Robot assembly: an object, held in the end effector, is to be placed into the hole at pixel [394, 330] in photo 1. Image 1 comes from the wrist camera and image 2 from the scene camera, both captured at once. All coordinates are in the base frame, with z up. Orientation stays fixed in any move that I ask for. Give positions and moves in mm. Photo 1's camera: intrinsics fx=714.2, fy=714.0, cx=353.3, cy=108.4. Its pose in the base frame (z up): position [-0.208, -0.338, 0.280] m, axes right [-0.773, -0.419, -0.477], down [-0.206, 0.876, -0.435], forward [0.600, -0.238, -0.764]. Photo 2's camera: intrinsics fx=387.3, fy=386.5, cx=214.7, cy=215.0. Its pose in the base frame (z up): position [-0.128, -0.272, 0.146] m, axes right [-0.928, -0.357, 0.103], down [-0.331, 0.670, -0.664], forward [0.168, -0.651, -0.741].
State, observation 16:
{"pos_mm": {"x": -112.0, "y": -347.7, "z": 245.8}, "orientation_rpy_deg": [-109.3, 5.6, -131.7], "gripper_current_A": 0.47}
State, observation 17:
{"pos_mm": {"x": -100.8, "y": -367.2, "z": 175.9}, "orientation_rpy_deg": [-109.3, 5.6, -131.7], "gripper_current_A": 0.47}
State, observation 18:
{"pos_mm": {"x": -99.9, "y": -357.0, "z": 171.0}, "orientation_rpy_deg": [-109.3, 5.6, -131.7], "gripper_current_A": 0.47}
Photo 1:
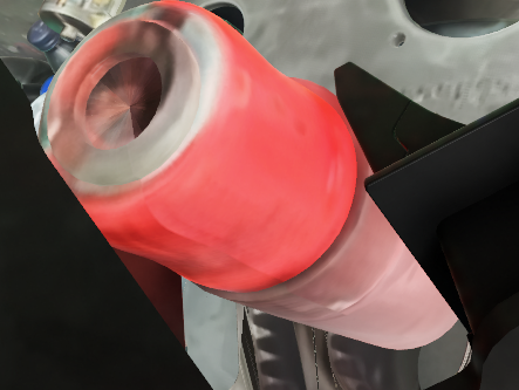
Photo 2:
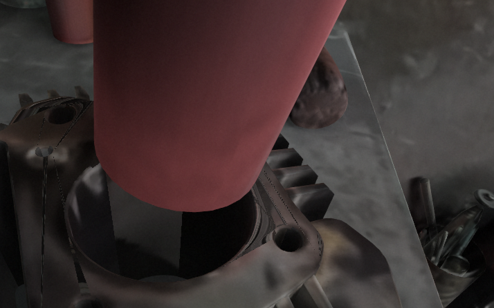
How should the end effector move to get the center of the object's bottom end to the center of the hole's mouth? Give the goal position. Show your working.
Now at {"x": -99.9, "y": -357.0, "z": 171.0}
Move by {"x": -3.0, "y": 16.7, "z": -5.6}
x: -99.9 - 3.0 = -102.9
y: -357.0 + 16.7 = -340.3
z: 171.0 - 5.6 = 165.4
Final answer: {"x": -102.9, "y": -340.3, "z": 165.4}
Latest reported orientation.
[-109.3, 5.6, -131.7]
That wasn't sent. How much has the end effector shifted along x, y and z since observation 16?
{"x": 12.1, "y": -9.3, "z": -74.8}
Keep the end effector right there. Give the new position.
{"x": -99.9, "y": -357.0, "z": 171.0}
